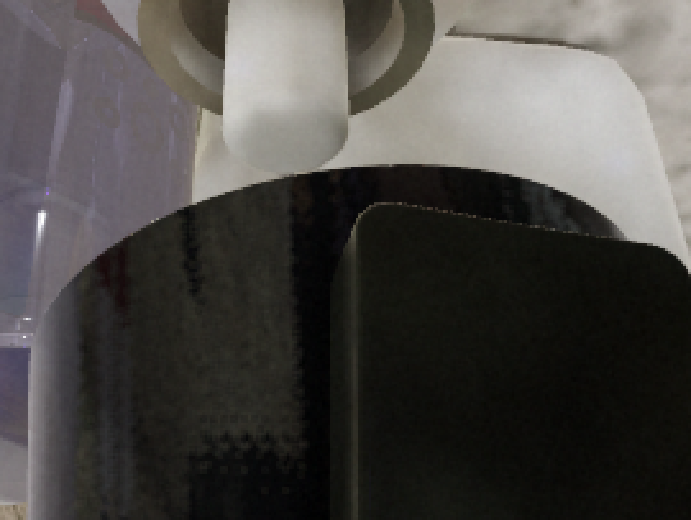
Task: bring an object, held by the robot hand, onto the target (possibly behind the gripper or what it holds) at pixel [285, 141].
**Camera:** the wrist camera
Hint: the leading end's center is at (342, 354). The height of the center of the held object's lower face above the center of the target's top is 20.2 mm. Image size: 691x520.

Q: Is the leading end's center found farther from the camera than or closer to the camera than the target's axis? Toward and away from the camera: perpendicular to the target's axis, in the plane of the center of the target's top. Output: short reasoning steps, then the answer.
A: Leading end at (342, 354), target at (285, 141)
Gap along the axis ≈ 20.2 mm
Pushed straight on, it lands at (336, 166)
Its miss has a component of 25.7 px farther from the camera
Scale that way ≈ 6.49 px/mm
Offset = 25.7 / 6.49 = 4.0 mm
=> farther

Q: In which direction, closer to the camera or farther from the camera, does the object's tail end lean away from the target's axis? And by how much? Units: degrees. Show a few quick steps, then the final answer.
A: If it were straight, the object would be seen about 62° from end-on
It's seen about 61° from end-on
Its tail end leans 62 - 61 = 1° closer to the camera, so its leading end points farther from the camera
=> 1 deg closer

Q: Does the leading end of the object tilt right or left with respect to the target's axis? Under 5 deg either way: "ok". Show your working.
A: Leading end at (342, 354)
10 mm back along its center line: (360, 464)
If it were straight, that would be at (345, 466)
The difference has a component of 14.4 px right
At about 12.48 px/mm, that's 14.4 / 12.48 = 1.2 mm
Its tail end leans asin(1.2 / 10) = 7° that way, so its leading end points left
=> left
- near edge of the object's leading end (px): (346, 165)
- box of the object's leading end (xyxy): [32, 163, 645, 485]
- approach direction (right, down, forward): [-0.01, -0.78, 0.62]
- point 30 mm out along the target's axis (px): (284, 443)
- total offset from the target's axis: 6.2 mm
